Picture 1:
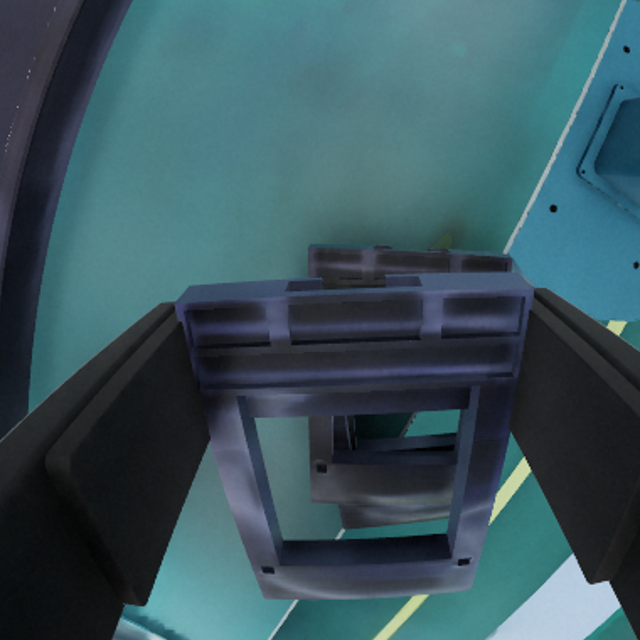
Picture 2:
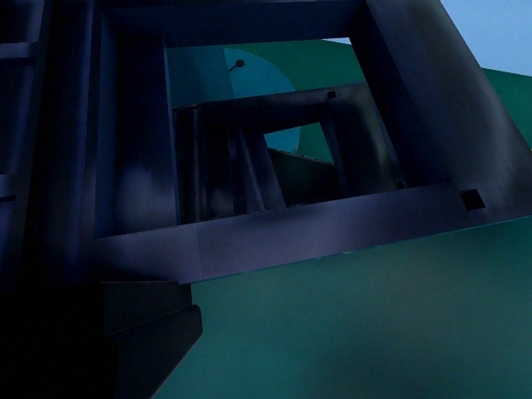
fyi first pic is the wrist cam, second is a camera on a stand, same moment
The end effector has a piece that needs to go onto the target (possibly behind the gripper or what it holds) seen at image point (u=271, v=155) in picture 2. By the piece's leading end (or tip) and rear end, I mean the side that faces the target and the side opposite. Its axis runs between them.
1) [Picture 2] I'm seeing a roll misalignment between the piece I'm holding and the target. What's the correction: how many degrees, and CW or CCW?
4° CW
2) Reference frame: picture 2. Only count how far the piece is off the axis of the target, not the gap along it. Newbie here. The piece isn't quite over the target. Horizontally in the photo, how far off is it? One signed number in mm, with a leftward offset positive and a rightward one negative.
+2.2 mm
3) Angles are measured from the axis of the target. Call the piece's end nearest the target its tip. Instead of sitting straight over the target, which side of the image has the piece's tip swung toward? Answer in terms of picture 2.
Left
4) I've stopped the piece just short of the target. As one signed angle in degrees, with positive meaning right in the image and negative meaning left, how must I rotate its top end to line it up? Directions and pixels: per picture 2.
-7°
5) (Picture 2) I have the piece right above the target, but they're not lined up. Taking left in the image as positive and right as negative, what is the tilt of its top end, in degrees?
-7°
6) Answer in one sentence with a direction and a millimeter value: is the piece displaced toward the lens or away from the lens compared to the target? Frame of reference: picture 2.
It is displaced 12.2 mm toward the lens.
